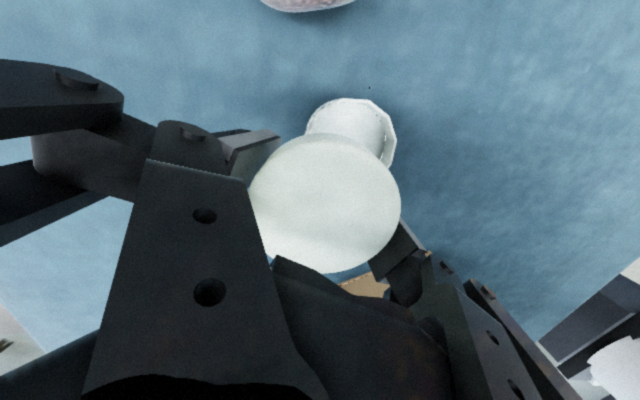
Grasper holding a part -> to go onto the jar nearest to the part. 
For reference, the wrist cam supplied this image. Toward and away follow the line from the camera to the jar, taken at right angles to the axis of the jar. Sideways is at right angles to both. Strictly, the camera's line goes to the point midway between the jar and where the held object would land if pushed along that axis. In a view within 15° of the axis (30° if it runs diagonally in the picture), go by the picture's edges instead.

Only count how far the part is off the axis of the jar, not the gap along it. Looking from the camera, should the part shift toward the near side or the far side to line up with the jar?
Near side

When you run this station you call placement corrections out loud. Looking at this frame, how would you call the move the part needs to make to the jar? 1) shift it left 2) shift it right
2

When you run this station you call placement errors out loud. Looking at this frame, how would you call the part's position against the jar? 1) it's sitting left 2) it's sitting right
1
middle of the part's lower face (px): x=322, y=199
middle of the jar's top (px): x=349, y=150
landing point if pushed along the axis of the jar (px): x=319, y=172
